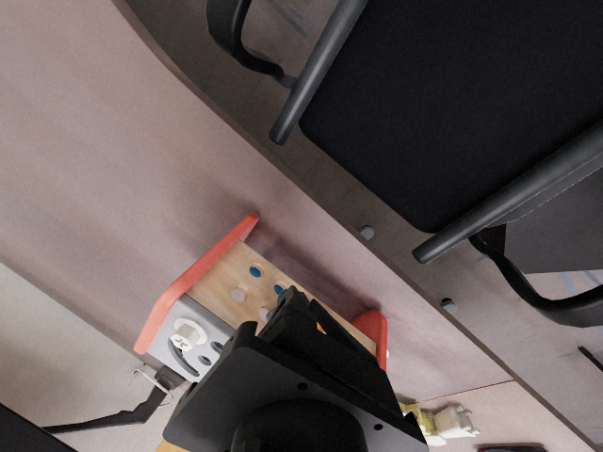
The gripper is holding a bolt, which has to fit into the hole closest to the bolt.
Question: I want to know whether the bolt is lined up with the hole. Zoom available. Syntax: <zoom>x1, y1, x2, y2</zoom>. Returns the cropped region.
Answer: <zoom>220, 280, 320, 380</zoom>
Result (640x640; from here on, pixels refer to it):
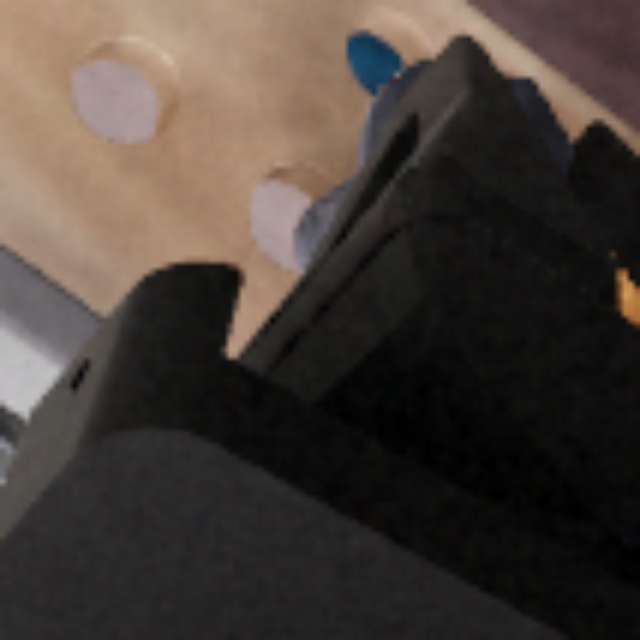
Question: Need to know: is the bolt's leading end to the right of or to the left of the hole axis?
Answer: Right
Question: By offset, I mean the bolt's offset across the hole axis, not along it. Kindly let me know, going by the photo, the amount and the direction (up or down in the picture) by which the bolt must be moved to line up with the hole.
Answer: Up, 4.1 mm
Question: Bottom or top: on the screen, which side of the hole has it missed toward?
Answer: bottom
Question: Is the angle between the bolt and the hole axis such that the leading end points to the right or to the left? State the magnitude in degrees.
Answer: Unclear from this view: somewhere between 9° left and 19° right. I'd look again from closer, or from another side.
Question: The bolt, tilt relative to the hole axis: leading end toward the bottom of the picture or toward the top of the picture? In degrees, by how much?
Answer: Hard to tell from this view: probably between 6° up and 22° down. A closer look or another angle would help.
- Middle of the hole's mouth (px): (300, 216)
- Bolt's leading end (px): (331, 247)
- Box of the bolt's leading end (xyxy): [290, 201, 371, 296]
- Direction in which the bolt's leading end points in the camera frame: [-0.54, 0.55, 0.63]
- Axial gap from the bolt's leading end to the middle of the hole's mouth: 0.6 mm
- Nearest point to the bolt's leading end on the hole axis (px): (302, 215)
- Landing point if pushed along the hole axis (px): (329, 249)
